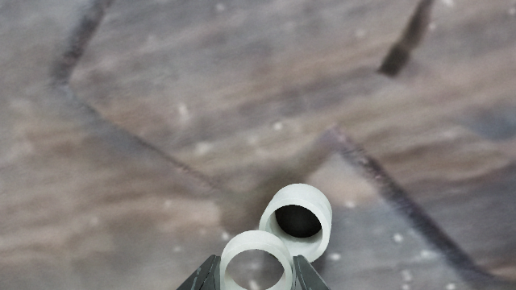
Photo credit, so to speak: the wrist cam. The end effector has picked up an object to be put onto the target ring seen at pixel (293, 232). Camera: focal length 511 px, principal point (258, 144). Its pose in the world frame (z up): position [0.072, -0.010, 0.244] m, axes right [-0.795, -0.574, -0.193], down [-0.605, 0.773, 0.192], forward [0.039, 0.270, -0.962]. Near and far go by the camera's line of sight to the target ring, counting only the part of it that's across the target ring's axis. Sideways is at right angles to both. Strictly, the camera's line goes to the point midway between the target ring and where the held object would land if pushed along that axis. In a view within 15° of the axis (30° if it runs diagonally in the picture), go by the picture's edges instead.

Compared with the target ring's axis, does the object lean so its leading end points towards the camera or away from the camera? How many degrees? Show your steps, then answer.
If it were straight, the object would be seen about 27° from end-on
It's seen about 22° from end-on
Its rear end leans 27 - 22 = 5° towards the camera, so its leading end points away from the camera
Answer: 5 degrees away

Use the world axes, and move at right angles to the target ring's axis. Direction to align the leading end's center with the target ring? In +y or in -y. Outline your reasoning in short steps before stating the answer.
Move right ≈ 6.6 mm, along [-0.97, -0.26, 0.00]
Move away from the camera ≈ -12.7 mm, along [-0.26, 0.97, 0.00]
y: 6.6 × -0.26 + -12.7 × 0.97 = -14.0 mm
Answer: -y

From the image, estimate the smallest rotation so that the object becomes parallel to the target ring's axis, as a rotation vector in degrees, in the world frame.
[-7, 6, 0]

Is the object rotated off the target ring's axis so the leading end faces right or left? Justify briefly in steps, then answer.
Leading end at (256, 264)
10 mm back along its center line: (255, 277)
If it were straight, that would be at (249, 278)
The difference has a component of 5.0 px right
At about 3.6 px/mm, that's 5.0 / 3.6 = 1.4 mm
Its rear end leans asin(1.4 / 10) = 8° that way, so its leading end points left
Answer: Left

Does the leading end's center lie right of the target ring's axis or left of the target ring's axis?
Left

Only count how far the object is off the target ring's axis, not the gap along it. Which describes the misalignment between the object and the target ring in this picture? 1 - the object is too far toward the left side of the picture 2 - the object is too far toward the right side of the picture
1

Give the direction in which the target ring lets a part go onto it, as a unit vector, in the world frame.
[0.00, 0.00, -1.00]

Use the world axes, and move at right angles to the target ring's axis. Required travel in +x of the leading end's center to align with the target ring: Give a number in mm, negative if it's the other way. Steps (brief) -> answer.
Move right ≈ 6.6 mm, along [-0.97, -0.26, 0.00]
Move away from the camera ≈ -12.7 mm, along [-0.26, 0.97, 0.00]
x: 6.6 × -0.97 + -12.7 × -0.26 = -3.1 mm
Answer: -3.1

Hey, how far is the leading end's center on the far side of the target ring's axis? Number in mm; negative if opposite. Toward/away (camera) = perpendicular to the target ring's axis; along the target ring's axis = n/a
12.7

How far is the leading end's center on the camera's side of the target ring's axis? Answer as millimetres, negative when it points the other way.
-12.7

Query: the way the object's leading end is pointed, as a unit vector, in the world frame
[0.11, 0.13, -0.99]
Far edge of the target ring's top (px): (280, 262)
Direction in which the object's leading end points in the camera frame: [0.03, -0.16, 0.99]
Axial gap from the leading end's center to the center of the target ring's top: 3.2 mm
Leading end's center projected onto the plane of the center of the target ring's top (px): (258, 259)
